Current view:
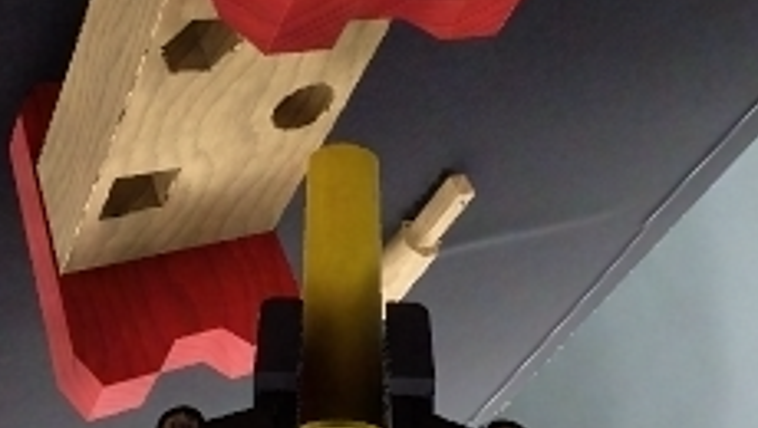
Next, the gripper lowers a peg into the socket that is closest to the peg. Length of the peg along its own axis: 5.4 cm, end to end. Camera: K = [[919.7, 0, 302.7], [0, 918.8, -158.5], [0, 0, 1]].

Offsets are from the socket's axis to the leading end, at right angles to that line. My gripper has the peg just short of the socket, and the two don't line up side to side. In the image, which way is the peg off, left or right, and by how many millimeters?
Right, 2.8 mm
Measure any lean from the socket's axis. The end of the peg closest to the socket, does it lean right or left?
It leans right.
